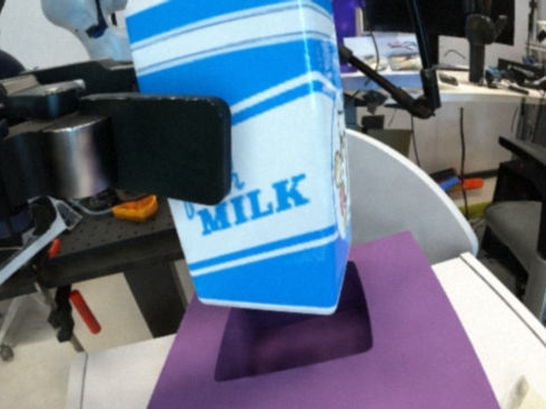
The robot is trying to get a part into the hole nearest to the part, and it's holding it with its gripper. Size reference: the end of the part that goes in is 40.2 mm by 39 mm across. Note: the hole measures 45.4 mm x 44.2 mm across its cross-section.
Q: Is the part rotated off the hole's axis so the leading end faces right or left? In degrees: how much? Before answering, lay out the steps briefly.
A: Leading end at (281, 271)
50 mm back along its center line: (254, 102)
If it were straight, that would be at (213, 113)
The difference has a component of 41.2 px right
At about 4.0 px/mm, that's 41.2 / 4.0 = 10.3 mm
Its tail end leans asin(10.3 / 50) = 12° that way, so its leading end points left
Answer: 12 deg left
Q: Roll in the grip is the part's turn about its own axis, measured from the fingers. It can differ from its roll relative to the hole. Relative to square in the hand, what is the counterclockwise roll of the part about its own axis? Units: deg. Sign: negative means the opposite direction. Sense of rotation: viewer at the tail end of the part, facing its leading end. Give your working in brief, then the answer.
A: Across its leading end, its midline runs from (224, 268) to (344, 274)
Square in the fingers, that would run from (224, 268) to (344, 274)
So it's rolled about 0°
Answer: 0
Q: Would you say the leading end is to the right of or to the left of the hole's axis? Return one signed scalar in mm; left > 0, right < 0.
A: -2.5
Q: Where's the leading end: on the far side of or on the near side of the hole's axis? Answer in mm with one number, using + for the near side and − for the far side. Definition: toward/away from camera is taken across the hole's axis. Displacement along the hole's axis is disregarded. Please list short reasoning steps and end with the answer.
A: Leading end at (281, 271), hole at (291, 314)
Gap along the axis ≈ 11.0 mm
Pushed straight in, it lands at (293, 299)
Its miss has a component of 13.7 px to the far side
Scale that way ≈ 1.84 px/mm
Offset = 13.7 / 1.84 = 7.4 mm
Answer: -7.4
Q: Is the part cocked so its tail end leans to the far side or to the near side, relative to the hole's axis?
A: Near side
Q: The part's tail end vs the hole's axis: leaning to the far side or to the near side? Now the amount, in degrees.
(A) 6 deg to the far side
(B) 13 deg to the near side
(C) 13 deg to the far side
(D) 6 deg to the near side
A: D
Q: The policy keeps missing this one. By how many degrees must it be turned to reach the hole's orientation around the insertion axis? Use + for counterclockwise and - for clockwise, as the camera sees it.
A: 13°
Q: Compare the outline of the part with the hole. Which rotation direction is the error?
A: Clockwise
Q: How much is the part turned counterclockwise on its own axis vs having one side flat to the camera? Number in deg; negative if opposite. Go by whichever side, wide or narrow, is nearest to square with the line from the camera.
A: -20
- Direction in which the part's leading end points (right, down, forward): [0.15, 0.83, 0.54]
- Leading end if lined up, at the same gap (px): (278, 286)
